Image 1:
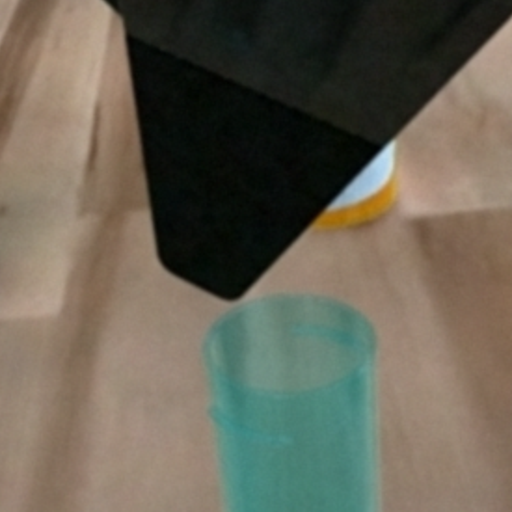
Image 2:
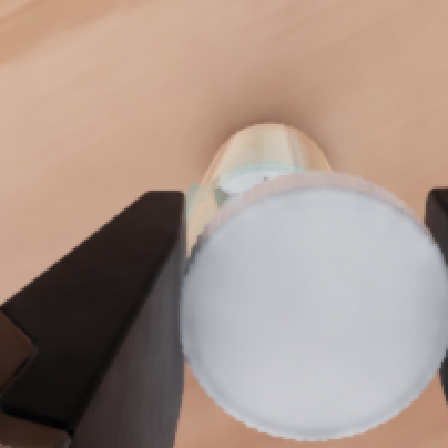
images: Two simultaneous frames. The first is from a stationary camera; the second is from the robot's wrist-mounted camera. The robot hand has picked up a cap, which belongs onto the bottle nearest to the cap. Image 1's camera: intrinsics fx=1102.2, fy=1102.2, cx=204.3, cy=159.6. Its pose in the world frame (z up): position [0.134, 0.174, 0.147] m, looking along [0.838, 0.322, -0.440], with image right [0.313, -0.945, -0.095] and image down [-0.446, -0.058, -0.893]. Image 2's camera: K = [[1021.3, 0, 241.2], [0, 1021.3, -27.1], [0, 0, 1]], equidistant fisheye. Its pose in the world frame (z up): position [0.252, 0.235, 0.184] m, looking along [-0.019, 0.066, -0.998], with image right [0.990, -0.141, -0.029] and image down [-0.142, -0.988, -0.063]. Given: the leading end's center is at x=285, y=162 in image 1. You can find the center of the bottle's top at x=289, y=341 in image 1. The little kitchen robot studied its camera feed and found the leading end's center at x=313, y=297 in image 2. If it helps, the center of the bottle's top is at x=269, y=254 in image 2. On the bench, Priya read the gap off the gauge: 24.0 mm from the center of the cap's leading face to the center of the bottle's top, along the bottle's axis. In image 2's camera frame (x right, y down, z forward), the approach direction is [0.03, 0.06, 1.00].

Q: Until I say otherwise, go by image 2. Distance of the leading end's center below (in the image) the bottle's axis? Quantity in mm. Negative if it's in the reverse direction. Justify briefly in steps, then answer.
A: Leading end at x=313, y=297, bottle at x=269, y=254
Gap along the axis ≈ 24.0 mm
Pushed straight on, it lands at x=305, y=248
Its miss has a component of 5.5 px up in the image
Scale that way ≈ 7.92 px/mm
Offset = 5.5 / 7.92 = 0.7 mm
Answer: -0.7
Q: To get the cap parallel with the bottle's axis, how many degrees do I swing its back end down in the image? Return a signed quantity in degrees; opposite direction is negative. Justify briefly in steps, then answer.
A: Leading end at x=313, y=297
10 mm back along its center line: x=320, y=333
If it were straight, that would be at x=318, y=325
The difference has a component of 8.7 px down in the image
At about 10.52 px/mm, that's 8.7 / 10.52 = 0.8 mm
Its back end leans asin(0.8 / 10) = 5° that way, so its leading end points up in the image
Answer: -5
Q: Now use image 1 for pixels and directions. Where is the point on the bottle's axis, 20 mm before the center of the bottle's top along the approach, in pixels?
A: x=279, y=208
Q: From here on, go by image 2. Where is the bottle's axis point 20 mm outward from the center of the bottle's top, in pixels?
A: x=268, y=294
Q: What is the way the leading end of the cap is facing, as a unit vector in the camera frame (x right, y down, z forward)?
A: [0.01, -0.02, 1.00]
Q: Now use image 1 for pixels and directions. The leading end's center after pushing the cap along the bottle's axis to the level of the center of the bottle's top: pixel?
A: x=297, y=321
